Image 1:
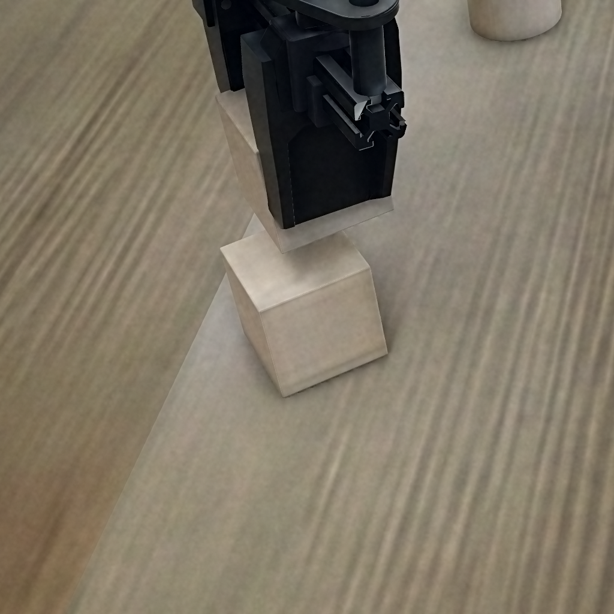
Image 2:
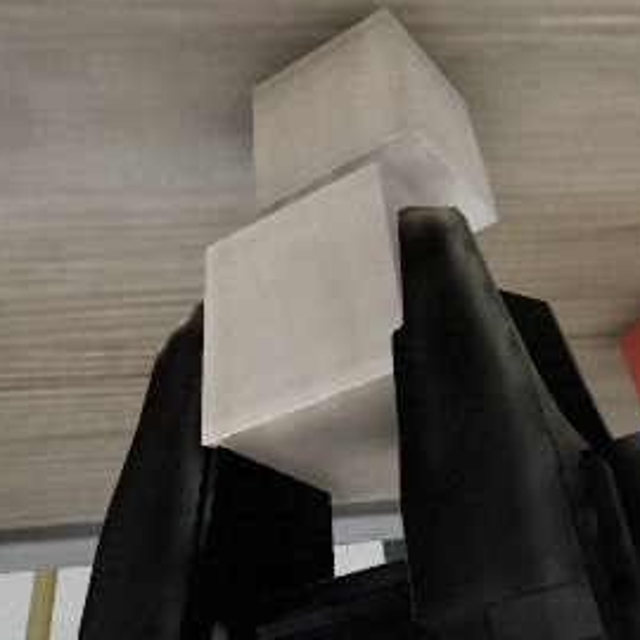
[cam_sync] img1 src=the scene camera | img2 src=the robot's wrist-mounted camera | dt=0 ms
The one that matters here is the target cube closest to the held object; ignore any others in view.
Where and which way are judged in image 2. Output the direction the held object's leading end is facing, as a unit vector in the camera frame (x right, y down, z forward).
[-0.08, -0.75, 0.66]

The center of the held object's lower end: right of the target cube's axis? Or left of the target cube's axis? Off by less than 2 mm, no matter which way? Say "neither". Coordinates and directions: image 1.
Right

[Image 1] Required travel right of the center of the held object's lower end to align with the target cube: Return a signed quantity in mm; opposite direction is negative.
-8.5

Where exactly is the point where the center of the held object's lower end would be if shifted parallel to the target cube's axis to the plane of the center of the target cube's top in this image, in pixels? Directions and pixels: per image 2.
x=339, y=193

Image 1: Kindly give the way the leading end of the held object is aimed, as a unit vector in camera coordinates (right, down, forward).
[0.19, 0.75, 0.63]

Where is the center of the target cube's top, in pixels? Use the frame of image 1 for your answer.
x=292, y=256

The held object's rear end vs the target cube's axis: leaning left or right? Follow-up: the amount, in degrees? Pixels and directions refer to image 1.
0°

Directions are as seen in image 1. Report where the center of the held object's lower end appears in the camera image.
x=316, y=202

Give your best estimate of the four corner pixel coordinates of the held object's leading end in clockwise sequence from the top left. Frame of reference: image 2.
x=204, y=246, x=377, y=158, x=479, y=257, x=322, y=324

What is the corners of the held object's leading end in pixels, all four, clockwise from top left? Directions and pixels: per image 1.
x=241, y=194, x=348, y=152, x=395, y=210, x=282, y=255

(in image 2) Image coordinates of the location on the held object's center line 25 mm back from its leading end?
x=365, y=418

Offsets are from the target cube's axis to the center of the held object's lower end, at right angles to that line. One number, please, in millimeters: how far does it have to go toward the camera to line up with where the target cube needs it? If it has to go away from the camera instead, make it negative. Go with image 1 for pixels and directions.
+3.9 mm

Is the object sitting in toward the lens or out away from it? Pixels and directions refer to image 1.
out

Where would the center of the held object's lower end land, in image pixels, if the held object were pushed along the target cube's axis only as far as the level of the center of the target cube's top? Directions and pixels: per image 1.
x=325, y=238

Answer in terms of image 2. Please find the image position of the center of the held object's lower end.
x=346, y=252

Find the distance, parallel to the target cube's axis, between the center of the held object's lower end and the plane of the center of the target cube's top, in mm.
11.1 mm

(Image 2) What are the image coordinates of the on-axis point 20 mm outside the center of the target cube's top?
x=399, y=326

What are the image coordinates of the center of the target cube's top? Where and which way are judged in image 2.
x=381, y=216

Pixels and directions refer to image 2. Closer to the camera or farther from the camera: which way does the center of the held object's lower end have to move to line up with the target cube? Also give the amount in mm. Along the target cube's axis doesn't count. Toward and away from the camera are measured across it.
Farther, 7.2 mm

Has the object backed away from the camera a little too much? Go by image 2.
No

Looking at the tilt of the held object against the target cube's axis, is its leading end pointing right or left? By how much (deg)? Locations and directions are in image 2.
0°
